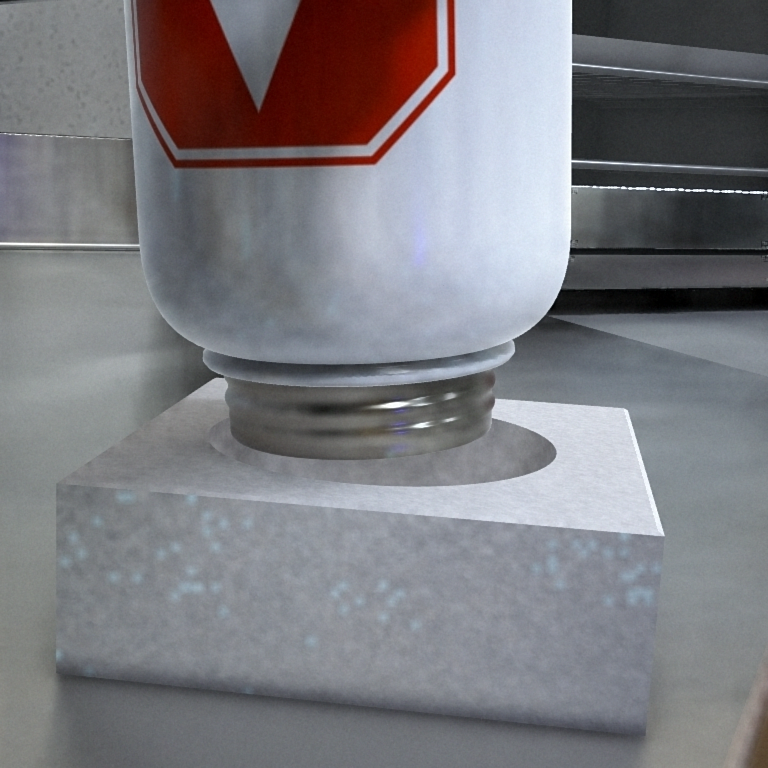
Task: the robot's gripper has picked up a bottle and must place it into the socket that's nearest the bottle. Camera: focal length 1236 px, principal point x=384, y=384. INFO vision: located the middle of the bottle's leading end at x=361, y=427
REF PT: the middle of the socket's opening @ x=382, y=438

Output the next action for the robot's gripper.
Tilt the bottle's top 4° to the right, pivoting on its bottom. Shift the bottle 5 mm to the right and 6 mm further from the camera. Then push it straight in.
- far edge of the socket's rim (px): x=382, y=403
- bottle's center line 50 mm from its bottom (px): x=354, y=197
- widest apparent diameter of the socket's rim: 349 px
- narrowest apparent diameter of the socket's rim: 82 px
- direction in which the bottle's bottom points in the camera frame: [0.03, 0.98, 0.20]
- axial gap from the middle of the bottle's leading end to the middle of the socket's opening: 4 mm
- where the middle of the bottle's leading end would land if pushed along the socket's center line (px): x=360, y=443
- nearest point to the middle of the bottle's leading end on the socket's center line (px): x=383, y=422
